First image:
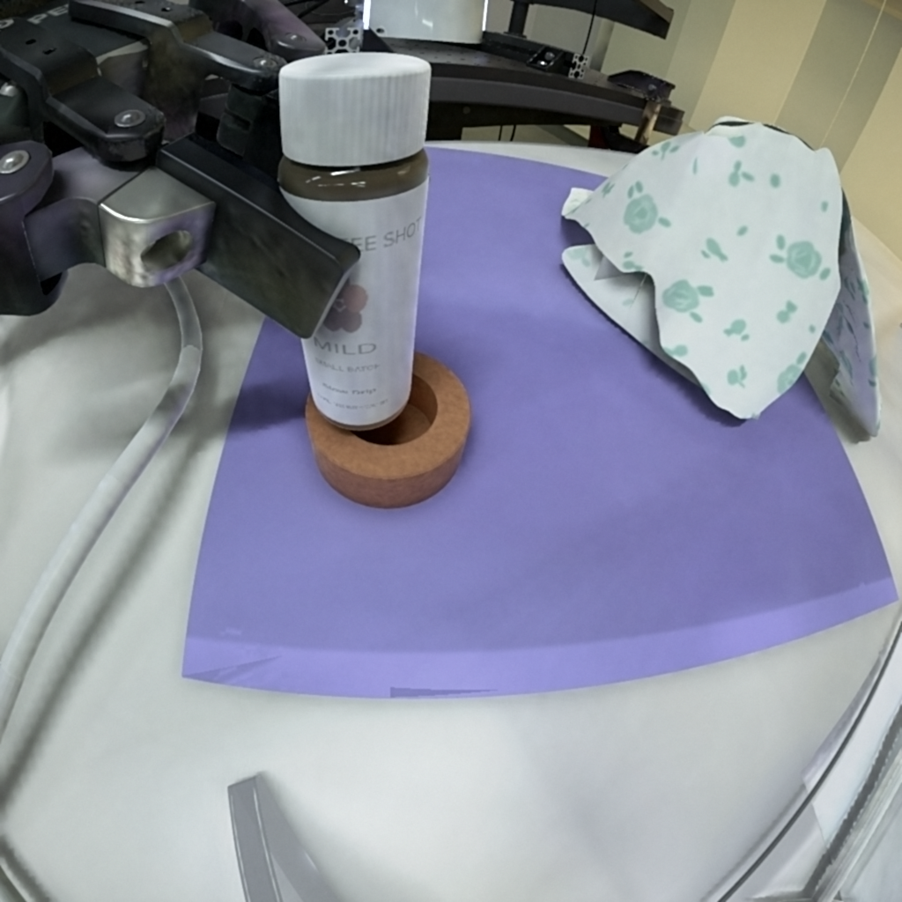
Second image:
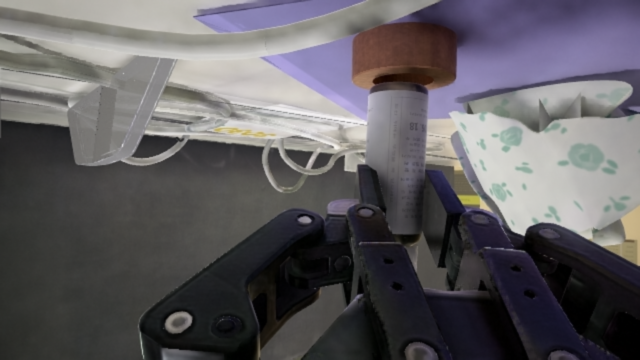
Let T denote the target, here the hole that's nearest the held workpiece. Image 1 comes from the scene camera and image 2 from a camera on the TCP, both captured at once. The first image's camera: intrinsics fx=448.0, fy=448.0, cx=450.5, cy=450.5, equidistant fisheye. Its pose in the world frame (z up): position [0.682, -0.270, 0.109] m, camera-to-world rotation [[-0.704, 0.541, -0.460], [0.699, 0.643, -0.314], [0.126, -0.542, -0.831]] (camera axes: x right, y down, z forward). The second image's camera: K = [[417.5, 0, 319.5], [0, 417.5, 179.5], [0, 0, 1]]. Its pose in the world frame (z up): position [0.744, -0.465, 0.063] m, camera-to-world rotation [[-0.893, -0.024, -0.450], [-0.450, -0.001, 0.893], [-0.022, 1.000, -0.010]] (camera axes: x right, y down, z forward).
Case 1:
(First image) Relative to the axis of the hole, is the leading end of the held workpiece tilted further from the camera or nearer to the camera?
Further

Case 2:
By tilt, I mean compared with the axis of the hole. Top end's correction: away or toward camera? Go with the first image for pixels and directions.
away

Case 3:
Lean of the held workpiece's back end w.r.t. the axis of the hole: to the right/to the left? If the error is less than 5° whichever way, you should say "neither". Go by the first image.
neither

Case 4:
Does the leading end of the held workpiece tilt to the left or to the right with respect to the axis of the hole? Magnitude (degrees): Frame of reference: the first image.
1° right

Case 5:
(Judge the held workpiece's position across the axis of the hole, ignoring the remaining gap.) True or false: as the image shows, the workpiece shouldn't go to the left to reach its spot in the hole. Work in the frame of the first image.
True

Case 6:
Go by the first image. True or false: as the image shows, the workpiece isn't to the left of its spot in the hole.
False
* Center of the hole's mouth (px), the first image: (388, 404)
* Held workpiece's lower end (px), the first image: (361, 394)
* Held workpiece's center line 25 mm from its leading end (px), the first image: (357, 318)
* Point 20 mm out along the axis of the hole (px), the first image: (390, 348)
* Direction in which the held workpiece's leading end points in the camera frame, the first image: [-0.12, 0.52, 0.85]
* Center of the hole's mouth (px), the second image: (402, 81)
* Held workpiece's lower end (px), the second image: (398, 87)
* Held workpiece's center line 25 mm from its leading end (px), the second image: (395, 149)
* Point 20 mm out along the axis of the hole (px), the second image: (401, 128)
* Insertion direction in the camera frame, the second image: [0.02, -1.00, 0.01]
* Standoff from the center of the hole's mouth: 4.2 mm
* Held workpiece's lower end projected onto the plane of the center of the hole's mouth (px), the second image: (398, 77)
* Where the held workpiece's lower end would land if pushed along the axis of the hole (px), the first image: (362, 404)

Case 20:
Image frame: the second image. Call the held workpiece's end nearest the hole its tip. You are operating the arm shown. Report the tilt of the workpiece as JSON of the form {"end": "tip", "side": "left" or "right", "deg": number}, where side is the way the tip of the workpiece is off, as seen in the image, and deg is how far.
{"end": "tip", "side": "right", "deg": 2}

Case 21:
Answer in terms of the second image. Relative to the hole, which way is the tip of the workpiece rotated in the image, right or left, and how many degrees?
Right, 2 degrees
